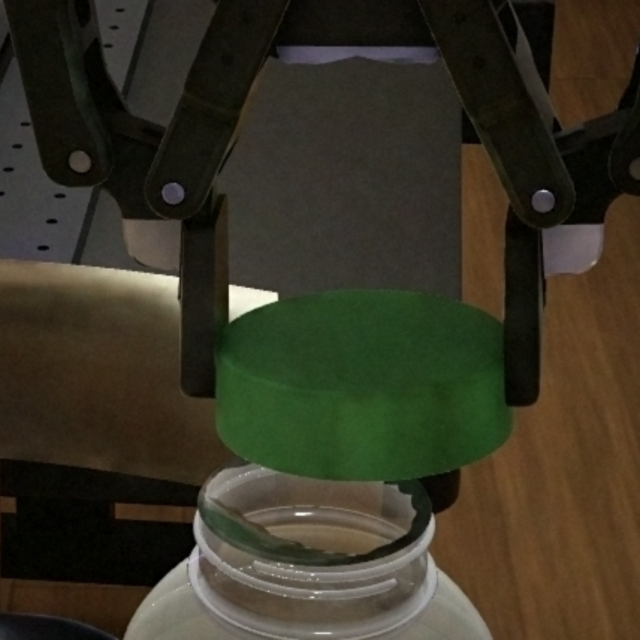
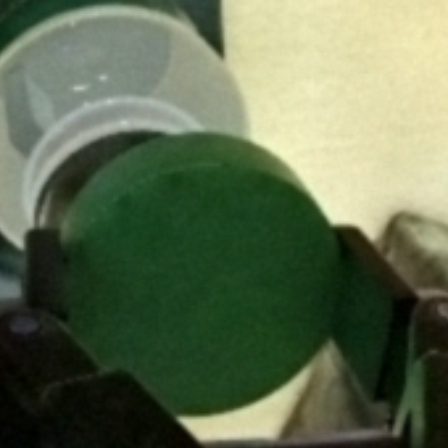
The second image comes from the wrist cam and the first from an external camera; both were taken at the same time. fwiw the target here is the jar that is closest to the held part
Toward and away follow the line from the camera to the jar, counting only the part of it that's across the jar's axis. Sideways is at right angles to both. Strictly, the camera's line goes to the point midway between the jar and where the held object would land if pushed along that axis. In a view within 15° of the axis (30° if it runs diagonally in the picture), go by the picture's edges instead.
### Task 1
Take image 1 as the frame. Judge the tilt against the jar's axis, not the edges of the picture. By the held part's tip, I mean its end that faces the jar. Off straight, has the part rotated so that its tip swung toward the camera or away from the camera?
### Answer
Toward the camera
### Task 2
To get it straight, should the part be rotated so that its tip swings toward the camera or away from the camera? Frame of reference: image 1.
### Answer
Away from the camera
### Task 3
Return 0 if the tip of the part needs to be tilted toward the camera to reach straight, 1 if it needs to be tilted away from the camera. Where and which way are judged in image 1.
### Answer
1
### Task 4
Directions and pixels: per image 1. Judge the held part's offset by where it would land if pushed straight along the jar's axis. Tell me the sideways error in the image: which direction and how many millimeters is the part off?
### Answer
Right, 9.8 mm
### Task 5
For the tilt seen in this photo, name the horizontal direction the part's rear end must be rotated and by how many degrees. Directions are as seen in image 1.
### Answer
Right, 2.9°
